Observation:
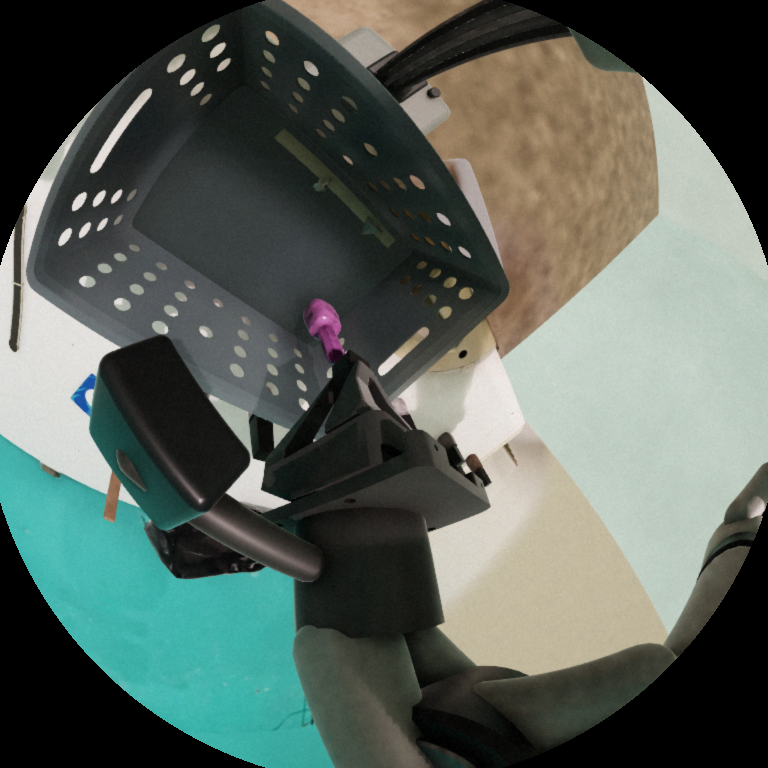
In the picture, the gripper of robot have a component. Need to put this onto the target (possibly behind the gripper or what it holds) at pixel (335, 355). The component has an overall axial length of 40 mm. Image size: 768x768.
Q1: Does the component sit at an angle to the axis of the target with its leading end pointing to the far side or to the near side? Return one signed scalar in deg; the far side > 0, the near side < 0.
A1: 4
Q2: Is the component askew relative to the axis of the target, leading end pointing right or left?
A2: right
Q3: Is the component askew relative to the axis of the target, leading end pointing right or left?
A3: right
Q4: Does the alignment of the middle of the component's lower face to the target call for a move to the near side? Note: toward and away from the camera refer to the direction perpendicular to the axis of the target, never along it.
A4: no
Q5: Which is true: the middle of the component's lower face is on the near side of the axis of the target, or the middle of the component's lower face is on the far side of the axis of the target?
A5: near side
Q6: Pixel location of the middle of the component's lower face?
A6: (350, 365)
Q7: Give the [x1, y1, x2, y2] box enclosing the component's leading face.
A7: [331, 349, 370, 380]
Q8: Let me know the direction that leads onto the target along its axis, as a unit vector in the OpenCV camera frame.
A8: [-0.35, -0.63, 0.69]
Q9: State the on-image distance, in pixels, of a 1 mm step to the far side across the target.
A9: 1.1
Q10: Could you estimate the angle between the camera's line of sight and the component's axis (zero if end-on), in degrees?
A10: 37
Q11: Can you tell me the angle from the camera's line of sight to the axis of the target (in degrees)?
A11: 37
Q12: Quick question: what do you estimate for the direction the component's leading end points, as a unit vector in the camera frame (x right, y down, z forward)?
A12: [-0.11, -0.66, 0.75]
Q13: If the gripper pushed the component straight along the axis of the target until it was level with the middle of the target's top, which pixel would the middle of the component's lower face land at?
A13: (343, 349)
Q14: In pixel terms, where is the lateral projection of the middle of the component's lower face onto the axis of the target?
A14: (341, 372)
